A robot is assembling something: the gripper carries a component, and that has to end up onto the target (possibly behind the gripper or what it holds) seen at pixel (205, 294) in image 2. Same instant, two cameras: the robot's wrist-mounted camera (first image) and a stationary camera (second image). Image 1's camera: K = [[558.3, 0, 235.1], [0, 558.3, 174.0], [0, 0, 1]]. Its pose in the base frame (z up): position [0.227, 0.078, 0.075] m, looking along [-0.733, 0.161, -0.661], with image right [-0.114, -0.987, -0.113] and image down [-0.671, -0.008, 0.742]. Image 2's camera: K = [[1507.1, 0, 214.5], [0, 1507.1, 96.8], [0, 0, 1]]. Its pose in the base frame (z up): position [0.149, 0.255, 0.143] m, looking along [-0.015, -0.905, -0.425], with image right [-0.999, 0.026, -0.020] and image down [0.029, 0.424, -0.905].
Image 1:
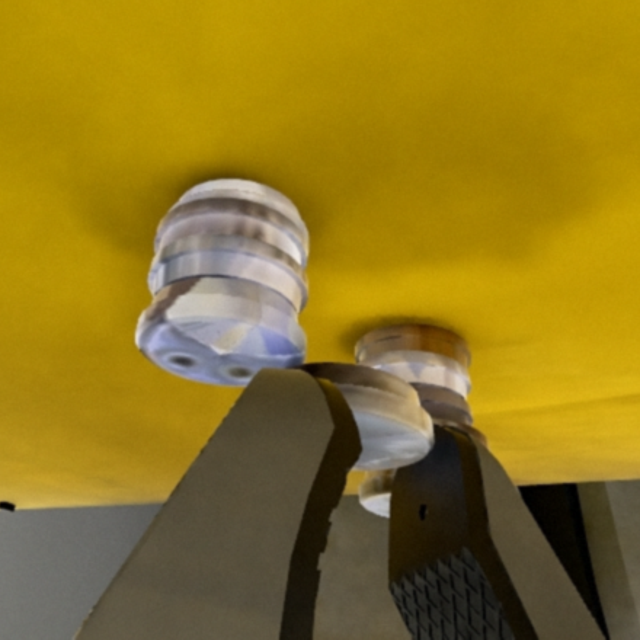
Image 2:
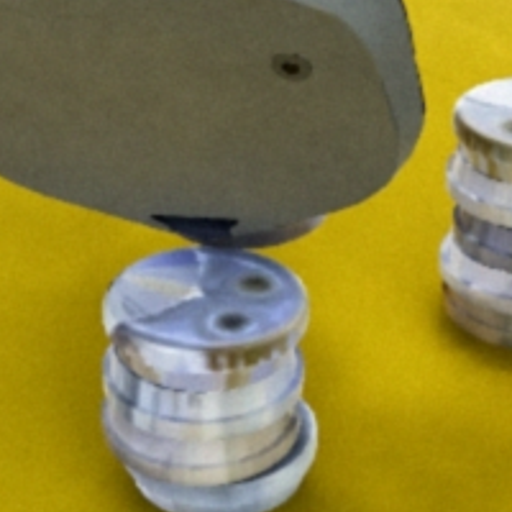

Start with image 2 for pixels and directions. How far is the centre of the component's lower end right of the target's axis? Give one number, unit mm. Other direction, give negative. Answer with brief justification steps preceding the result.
Leading end at (245, 205), target at (205, 294)
Gap along the axis ≈ 2.7 mm
Pushed straight on, it lands at (245, 222)
Its miss has a component of 41.1 px right
Scale that way ≈ 7.61 px/mm
Offset = 41.1 / 7.61 = 5.4 mm
Final answer: +5.4
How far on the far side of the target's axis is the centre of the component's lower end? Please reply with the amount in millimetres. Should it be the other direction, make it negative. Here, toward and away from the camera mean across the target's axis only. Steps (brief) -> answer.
Image 2: leading end at (245, 205), target at (205, 294)
Image 1: leading end at (338, 396), target at (219, 355)
Let g be the gap along the axis, d the offset away from image 2's camera, and s the offset to the right in image 2
s ≈ 5.4 mm
In image 2 it looks 11.8 mm out along the axis: 0.84 g + 0.54 d - 0.01 s = 11.8
In image 1 it looks 18.5 mm across the axis (right is positive): 0.99 d + 0.17 s = 18.5
Solving: g = 2.7 mm, d = 17.8 mm
Final answer: +17.8
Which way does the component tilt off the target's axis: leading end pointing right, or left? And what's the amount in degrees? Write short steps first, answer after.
Leading end at (245, 205)
10 mm back along its center line: (242, 140)
If it were straight, that would be at (244, 139)
The difference has a component of 1.8 px left
At about 7.51 px/mm, that's 1.8 / 7.51 = 0.2 mm
Its back end leans asin(0.2 / 10) = 1° that way, so its leading end points right
Final answer: right, 1 degree
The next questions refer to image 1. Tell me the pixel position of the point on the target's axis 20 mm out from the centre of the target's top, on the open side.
(198, 506)
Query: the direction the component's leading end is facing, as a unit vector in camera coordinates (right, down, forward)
[0.12, -0.72, 0.68]
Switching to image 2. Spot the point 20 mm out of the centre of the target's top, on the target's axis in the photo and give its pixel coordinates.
(201, 153)
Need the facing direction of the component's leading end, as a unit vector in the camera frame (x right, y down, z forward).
[0.04, 0.90, 0.43]
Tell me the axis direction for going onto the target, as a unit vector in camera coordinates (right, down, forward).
[0.02, 0.91, 0.42]
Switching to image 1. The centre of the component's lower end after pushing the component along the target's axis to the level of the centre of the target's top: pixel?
(338, 379)
